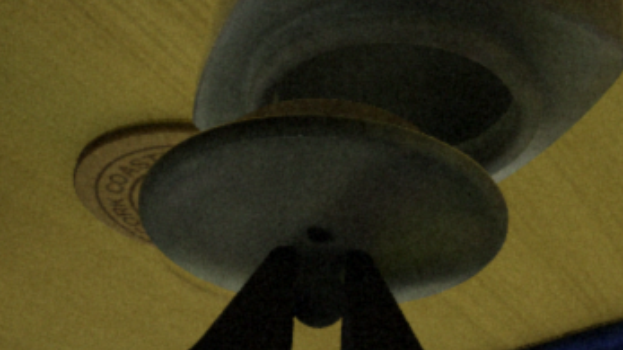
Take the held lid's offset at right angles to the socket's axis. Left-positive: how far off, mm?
10 mm
